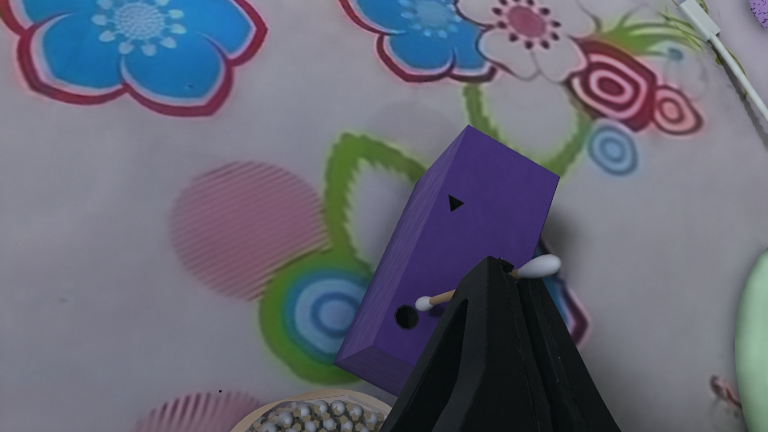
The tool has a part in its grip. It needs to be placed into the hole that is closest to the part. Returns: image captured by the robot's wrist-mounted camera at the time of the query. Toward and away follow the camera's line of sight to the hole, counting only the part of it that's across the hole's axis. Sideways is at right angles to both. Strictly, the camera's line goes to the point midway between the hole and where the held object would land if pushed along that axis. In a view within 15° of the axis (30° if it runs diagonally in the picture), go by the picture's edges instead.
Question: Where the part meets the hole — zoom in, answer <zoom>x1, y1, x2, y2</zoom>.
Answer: <zoom>380, 260, 480, 360</zoom>
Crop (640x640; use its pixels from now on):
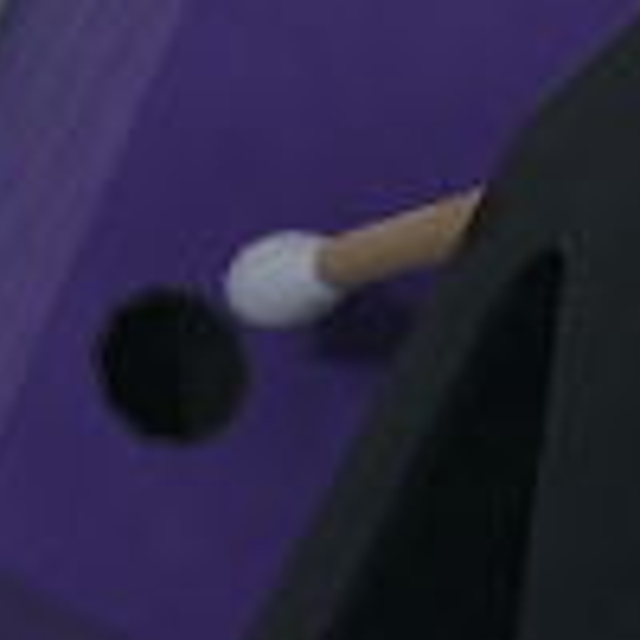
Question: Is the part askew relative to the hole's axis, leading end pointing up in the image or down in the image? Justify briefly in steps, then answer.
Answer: Leading end at (251, 291)
20 mm back along its center line: (440, 233)
If it were straight, that would be at (424, 194)
The difference has a component of 42.2 px down in the image
At about 25.63 px/mm, that's 42.2 / 25.63 = 1.6 mm
Its rear end leans asin(1.6 / 20) = 5° that way, so its leading end points up in the image
Final answer: Up
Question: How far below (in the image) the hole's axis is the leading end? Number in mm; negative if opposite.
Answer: -1.2
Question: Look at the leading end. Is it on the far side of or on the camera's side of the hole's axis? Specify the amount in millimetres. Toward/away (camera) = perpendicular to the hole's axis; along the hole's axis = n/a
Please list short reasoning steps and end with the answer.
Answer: Leading end at (251, 291), hole at (171, 366)
Gap along the axis ≈ 7.5 mm
Pushed straight in, it lands at (195, 322)
Its miss has a component of 42.1 px away from the camera
Scale that way ≈ 20.2 px/mm
Offset = 42.1 / 20.2 = 2.1 mm
Final answer: Far side, 2.1 mm
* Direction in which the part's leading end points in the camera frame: [-0.32, 0.25, 0.91]
